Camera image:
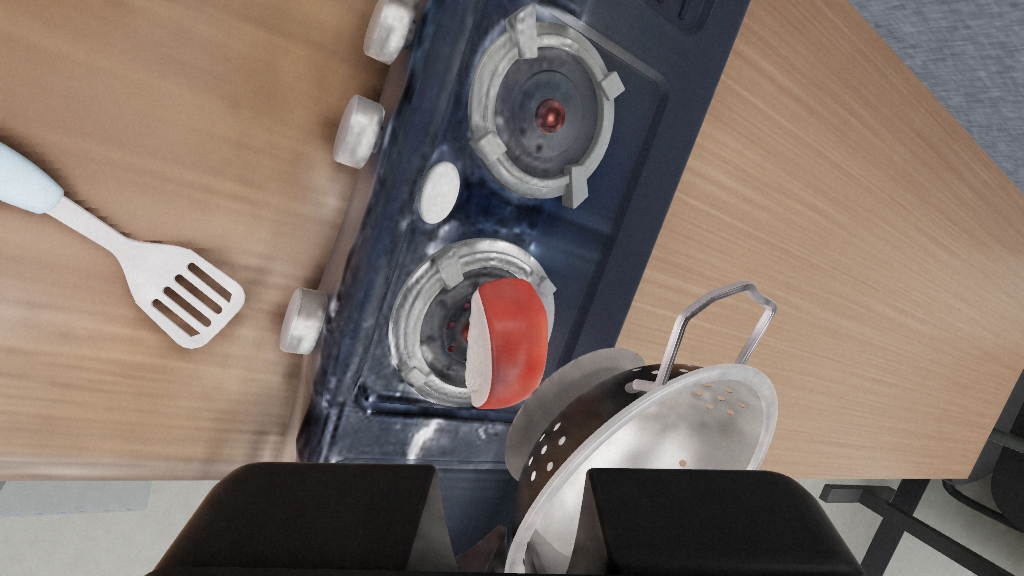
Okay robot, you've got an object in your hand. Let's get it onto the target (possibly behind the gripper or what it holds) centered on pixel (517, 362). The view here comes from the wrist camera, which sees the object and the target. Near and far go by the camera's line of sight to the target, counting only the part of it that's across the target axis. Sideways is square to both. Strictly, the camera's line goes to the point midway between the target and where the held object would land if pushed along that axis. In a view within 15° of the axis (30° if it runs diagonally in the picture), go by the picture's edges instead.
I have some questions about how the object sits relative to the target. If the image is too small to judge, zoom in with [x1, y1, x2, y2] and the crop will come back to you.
[360, 260, 640, 540]
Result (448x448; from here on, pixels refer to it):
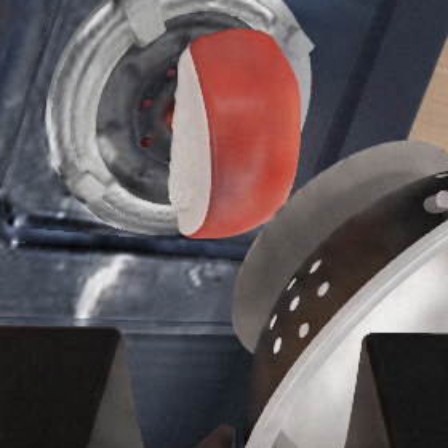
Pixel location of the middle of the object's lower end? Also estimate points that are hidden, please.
[352, 255]
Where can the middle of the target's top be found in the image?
[252, 164]
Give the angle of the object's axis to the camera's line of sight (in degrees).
57
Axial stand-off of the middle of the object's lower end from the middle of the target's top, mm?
40.2 mm
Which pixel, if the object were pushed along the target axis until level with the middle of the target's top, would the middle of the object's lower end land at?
[263, 177]
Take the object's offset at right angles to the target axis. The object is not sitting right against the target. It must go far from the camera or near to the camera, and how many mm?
Near to the camera, by 5.5 mm.
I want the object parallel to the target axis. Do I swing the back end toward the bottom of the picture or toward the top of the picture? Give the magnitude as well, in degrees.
7° up
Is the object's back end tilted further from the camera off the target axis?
Yes
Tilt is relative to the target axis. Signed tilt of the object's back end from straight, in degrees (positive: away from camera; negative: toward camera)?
+9°
